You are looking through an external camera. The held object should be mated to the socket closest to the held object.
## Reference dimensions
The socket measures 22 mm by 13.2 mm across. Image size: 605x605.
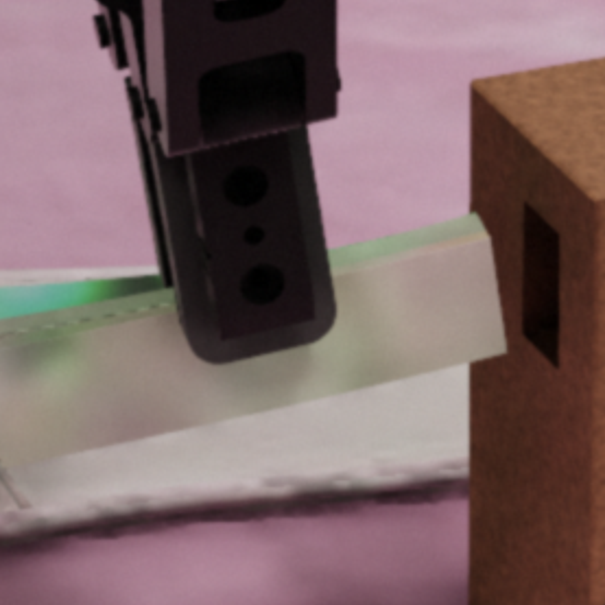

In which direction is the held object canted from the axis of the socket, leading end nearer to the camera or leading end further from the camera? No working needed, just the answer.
Nearer
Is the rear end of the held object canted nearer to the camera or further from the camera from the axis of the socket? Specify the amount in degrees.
Further, 13 degrees
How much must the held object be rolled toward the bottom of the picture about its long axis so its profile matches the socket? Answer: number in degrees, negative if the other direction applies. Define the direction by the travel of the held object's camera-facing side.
+1
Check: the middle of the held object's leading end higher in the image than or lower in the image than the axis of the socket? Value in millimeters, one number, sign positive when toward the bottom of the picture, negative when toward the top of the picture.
-2
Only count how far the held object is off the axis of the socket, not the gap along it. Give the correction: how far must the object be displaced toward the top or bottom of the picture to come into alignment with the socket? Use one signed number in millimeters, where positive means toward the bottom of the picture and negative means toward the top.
+2 mm
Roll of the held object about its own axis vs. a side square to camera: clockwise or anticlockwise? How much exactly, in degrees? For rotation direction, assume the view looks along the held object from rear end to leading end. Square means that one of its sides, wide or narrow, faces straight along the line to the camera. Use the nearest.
Clockwise, 27 degrees
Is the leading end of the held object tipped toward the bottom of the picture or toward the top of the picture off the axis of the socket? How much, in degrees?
Up, 2 degrees
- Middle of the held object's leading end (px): (491, 282)
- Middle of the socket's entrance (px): (540, 284)
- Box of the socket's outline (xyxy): [522, 199, 559, 370]
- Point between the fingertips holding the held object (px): (244, 274)
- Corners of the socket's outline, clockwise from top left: (523, 199), (559, 234), (558, 370), (522, 333)
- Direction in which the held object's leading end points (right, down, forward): [0.97, -0.21, 0.11]
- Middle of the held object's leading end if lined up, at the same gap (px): (495, 293)
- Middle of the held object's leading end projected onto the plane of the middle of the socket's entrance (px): (537, 273)
